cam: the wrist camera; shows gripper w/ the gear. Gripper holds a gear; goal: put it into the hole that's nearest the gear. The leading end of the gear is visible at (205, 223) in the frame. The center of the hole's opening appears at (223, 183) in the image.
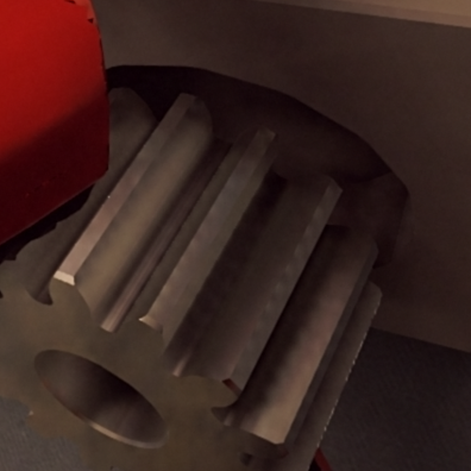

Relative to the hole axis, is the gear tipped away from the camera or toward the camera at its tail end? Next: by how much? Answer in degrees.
8 deg toward

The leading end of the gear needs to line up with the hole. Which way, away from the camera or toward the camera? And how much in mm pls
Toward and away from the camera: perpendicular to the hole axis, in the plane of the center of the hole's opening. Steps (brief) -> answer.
Leading end at (205, 223), hole at (223, 183)
Gap along the axis ≈ 6.0 mm
Pushed straight in, it lands at (221, 181)
Its miss has a component of 1.5 px toward the camera
Scale that way ≈ 3.91 px/mm
Offset = 1.5 / 3.91 = 0.4 mm
So: 0.4 mm away

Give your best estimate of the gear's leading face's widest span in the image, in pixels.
365

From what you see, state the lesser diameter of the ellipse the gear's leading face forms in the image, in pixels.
200

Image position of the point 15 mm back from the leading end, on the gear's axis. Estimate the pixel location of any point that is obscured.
(146, 322)

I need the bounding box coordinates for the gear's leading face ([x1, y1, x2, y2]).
[53, 85, 382, 341]

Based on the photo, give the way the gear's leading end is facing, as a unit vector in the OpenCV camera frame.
[0.50, -0.66, 0.56]

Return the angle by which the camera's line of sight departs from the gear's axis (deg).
57
